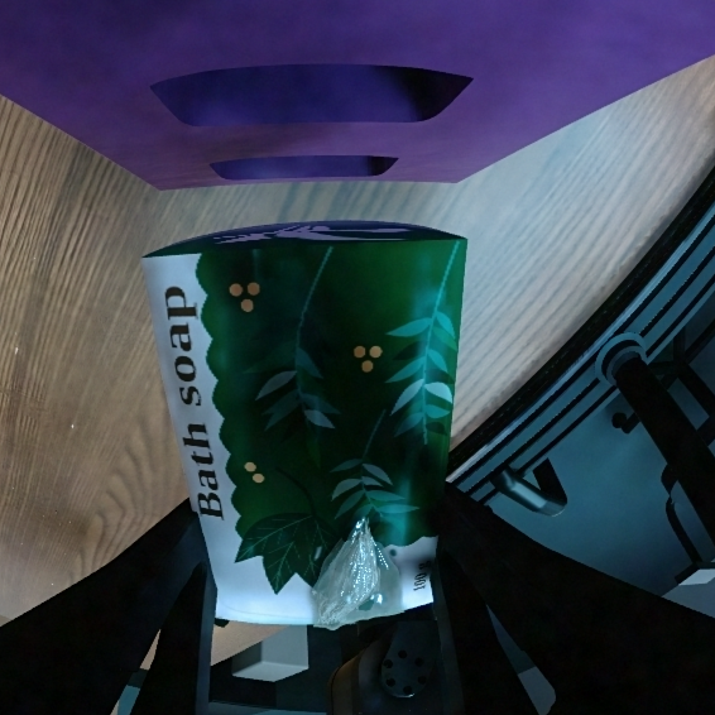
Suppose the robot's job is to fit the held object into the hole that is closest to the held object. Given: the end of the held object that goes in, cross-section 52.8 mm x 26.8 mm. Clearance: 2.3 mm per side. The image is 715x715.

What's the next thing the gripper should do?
Swing the held object's back end 10° closer to the camera, pivoting on its leading end. Move the held object 2.9 mm right and 6.3 mm farther from the camera. Then slide it straight in.

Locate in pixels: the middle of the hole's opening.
(310, 97)

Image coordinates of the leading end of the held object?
(298, 222)

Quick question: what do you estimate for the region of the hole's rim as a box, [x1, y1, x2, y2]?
[142, 73, 479, 130]

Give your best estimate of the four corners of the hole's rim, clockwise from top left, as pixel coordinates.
(142, 77), (479, 73), (430, 124), (182, 130)

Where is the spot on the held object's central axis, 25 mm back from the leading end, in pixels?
(307, 357)

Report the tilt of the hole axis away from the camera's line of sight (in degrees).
68

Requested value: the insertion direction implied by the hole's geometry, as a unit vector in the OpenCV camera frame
[-0.03, -0.99, -0.14]

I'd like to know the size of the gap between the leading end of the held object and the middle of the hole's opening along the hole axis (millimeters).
25.8

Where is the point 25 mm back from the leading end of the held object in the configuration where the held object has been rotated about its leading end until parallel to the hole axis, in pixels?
(303, 363)

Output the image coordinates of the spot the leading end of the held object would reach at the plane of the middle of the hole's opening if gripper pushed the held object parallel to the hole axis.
(294, 86)

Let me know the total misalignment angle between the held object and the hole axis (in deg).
10
